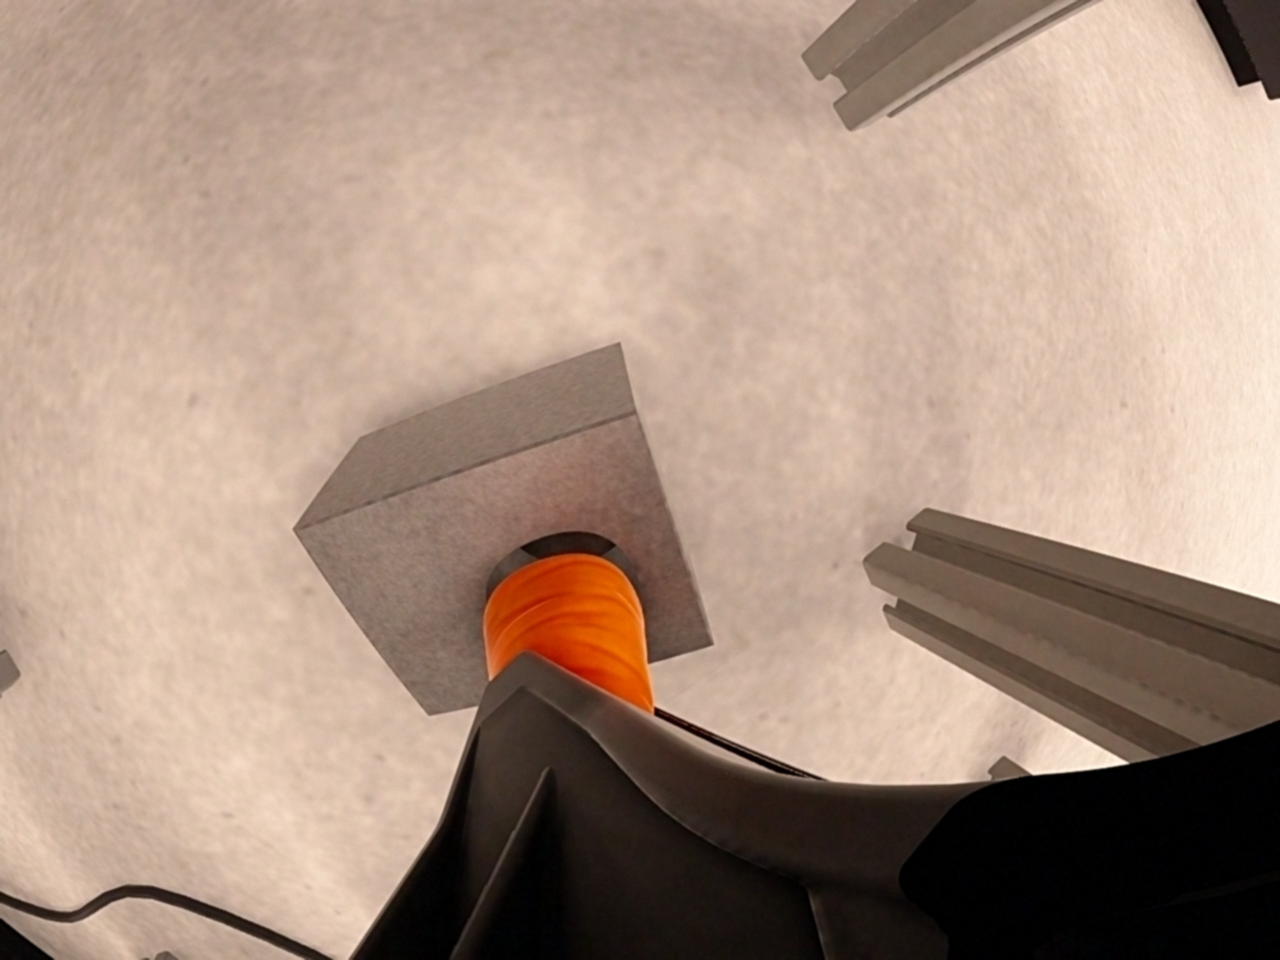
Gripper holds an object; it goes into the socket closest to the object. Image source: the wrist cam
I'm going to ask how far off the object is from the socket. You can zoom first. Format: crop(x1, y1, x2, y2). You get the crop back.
crop(440, 460, 730, 750)
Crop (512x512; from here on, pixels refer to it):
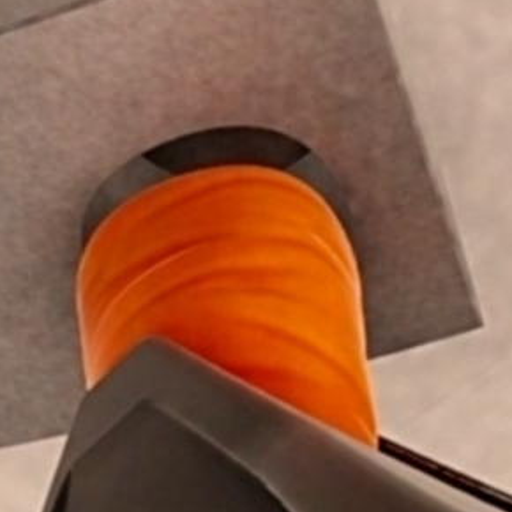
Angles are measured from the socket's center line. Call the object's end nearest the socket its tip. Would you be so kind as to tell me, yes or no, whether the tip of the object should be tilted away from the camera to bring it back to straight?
No
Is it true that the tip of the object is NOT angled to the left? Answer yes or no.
no
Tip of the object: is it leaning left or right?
Left.
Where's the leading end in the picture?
(217, 276)
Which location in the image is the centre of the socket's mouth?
(218, 241)
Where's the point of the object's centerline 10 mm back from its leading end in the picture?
(221, 334)
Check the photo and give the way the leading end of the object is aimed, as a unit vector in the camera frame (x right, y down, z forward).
[-0.14, -0.42, 0.90]
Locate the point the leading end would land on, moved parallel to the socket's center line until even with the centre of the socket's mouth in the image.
(218, 243)
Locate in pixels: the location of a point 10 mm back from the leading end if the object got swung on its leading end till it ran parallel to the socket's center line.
(216, 338)
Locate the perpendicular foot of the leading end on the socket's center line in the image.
(217, 274)
